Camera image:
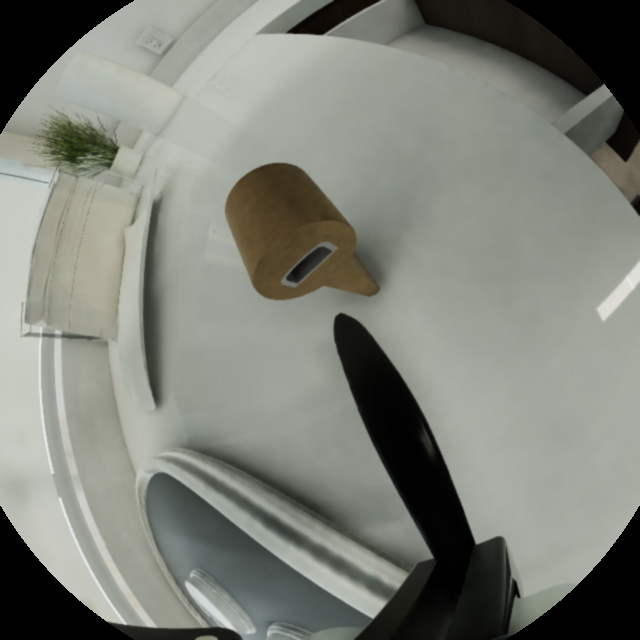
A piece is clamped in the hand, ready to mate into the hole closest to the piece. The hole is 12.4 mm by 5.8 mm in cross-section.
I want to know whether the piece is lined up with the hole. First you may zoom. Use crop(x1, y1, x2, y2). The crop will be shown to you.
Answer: crop(240, 200, 510, 470)
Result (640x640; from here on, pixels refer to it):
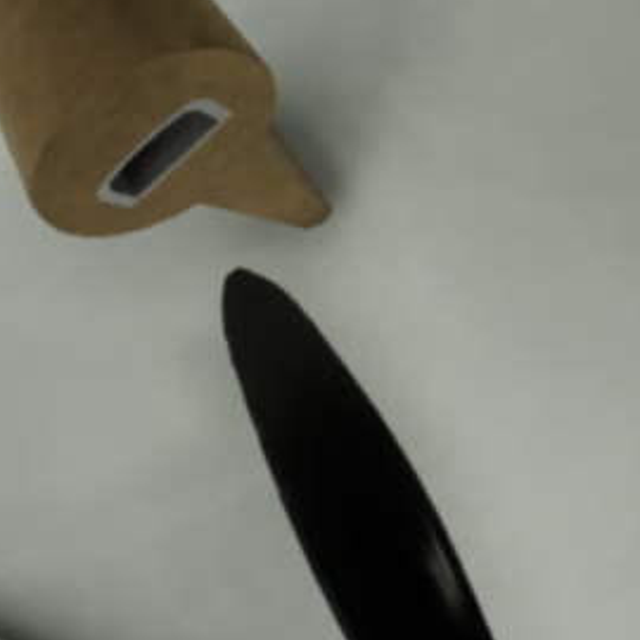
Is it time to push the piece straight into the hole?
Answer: Not yet. Roll the piece 17 deg anticlockwise, as seen from its back end. Shift the piece 0.0081 m toward the viewer. Then slide it straight in.
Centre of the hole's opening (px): (160, 154)
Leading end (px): (234, 272)
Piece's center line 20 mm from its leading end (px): (327, 445)
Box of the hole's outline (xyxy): [110, 110, 219, 197]
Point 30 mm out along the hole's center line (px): (316, 424)
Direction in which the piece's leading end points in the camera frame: [-0.42, -0.82, 0.38]
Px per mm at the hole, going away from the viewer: 5.4
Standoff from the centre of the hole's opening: 0.0118 m
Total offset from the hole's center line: 0.0081 m
